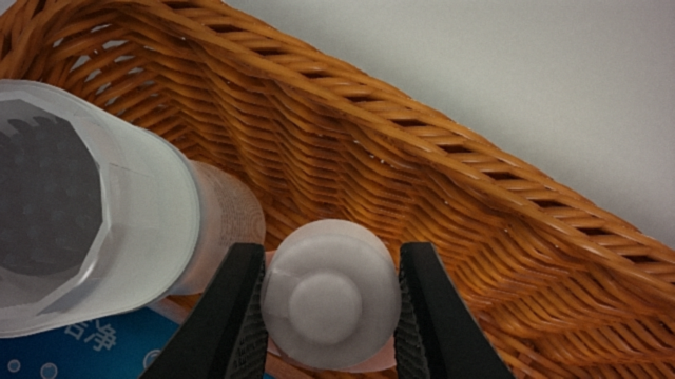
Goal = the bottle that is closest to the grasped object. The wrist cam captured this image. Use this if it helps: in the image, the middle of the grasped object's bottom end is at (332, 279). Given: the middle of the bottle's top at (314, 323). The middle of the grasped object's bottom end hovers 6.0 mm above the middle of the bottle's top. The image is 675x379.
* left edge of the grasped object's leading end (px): (269, 279)
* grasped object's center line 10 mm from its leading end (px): (331, 296)
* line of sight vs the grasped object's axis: 18 degrees
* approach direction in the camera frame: [0.02, 0.09, 1.00]
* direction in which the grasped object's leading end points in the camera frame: [0.02, -0.16, 0.99]
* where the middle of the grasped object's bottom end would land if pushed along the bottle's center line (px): (333, 278)
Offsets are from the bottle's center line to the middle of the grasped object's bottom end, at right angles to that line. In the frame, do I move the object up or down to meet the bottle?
down
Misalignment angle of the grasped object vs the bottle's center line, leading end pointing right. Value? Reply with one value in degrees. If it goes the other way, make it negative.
0
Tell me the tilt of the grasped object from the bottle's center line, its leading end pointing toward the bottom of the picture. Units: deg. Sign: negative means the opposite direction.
-15
